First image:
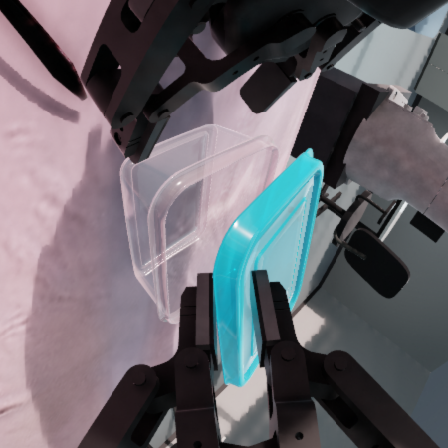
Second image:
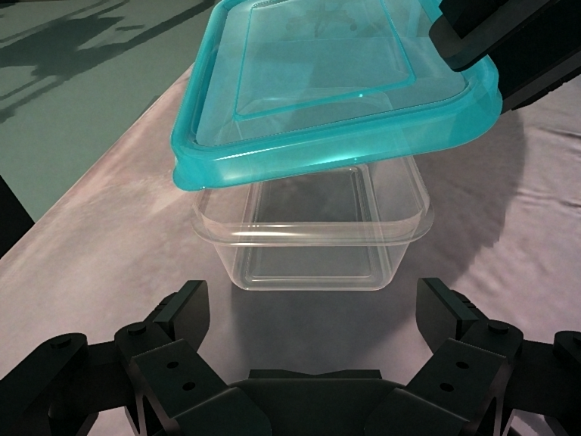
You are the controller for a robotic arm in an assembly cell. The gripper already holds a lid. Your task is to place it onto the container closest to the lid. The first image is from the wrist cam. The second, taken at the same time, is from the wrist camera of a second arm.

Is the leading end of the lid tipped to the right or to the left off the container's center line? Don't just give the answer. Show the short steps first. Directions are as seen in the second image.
Leading end at x=316, y=53
10 mm back along its center line: x=312, y=29
If it were straight, that would be at x=316, y=27
The difference has a component of 4.4 px to the left
At about 2.43 px/mm, that's 4.4 / 2.43 = 1.8 mm
Its back end leans asin(1.8 / 10) = 10° that way, so its leading end points to the right
So: right
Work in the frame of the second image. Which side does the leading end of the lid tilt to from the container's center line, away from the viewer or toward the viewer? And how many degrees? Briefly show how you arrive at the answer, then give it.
If it were straight, the lid would be seen about 73° from end-on
It's seen about 64° from end-on
Its back end leans 73 - 64 = 9° toward the viewer, so its leading end points away from the viewer
So: 9° away
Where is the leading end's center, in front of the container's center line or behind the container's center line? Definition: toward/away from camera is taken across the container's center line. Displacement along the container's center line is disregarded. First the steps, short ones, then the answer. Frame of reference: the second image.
The second image: leading end at x=316, y=53, container at x=309, y=138
The first image: leading end at x=265, y=279, container at x=220, y=242
Let g be the gap along the axis, d the offset away from the second image's camera, and s the offset to the right in the second image
s ≈ 3.9 mm
In the second image it looks 35.6 mm out along the axis: 0.87 g + 0.49 d - 0.01 s = 35.6
In the first image it looks 0.6 mm across the axis (down is positive): 0.6 d + 0.8 s = 0.6
Solving: g = 43.3 mm, d = -4.2 mm
So: in front
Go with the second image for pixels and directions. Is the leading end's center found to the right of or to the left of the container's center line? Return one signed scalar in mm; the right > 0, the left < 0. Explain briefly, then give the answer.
Leading end at x=316, y=53, container at x=309, y=138
Gap along the axis ≈ 43.1 mm
Pushed straight on, it lands at x=316, y=142
Its miss has a component of 7.6 px to the right
Scale that way ≈ 1.93 px/mm
Offset = 7.6 / 1.93 = 3.9 mm
So: 3.9
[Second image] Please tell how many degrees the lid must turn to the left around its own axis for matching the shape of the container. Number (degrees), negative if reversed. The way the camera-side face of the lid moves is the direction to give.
1
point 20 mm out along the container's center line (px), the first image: x=241, y=259
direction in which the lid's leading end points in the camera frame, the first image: [-0.88, -0.38, 0.27]
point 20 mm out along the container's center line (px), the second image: x=308, y=101
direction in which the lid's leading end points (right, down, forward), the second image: [0.23, 0.61, 0.76]
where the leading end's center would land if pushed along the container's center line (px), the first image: x=216, y=241
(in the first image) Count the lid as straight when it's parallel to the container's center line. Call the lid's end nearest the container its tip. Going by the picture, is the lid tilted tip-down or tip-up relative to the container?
tip-down
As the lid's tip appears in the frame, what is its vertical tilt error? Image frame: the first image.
Tip tilted down
